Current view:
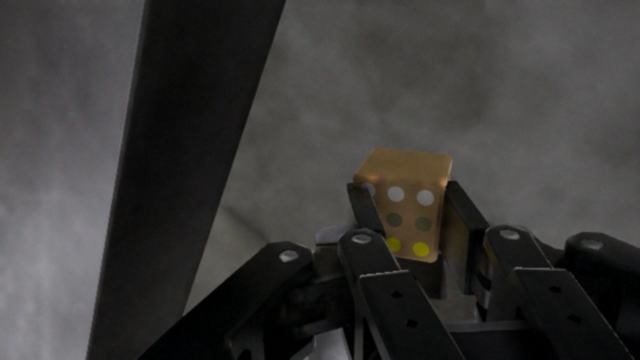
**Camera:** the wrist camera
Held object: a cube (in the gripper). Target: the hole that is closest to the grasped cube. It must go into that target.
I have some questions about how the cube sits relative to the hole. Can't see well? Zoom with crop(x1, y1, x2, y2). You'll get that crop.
crop(310, 130, 540, 360)
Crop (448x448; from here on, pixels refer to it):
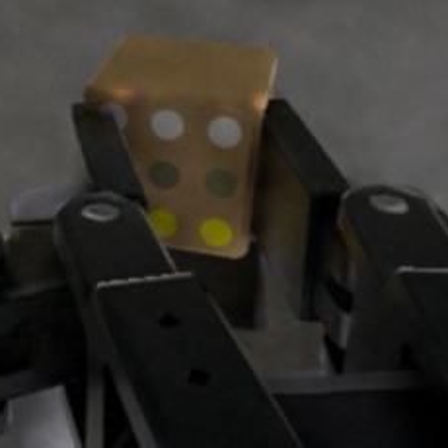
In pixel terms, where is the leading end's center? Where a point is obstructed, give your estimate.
(175, 209)
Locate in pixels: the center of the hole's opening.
(181, 275)
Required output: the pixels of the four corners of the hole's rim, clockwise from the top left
(109, 227), (261, 241), (267, 331), (91, 312)
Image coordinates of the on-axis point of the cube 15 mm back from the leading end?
(180, 137)
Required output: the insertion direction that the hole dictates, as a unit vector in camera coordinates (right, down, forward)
[0.01, 0.93, 0.38]
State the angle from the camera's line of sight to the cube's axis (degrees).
60
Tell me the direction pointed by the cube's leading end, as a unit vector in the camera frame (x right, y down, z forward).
[0.01, 0.92, 0.40]
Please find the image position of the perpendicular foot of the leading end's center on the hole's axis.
(185, 204)
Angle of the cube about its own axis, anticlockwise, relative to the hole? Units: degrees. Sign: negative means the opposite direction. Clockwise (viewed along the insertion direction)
-8
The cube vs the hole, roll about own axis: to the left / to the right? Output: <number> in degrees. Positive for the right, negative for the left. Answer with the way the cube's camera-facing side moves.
-8
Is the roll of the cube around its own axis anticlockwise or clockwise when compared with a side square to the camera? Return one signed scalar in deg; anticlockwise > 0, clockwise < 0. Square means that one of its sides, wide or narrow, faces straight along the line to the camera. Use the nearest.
-9
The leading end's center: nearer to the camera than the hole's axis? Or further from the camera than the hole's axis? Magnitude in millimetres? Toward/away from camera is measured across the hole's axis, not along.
2 mm nearer
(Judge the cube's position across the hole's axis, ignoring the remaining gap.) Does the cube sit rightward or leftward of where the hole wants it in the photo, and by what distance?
Leftward, 2 mm
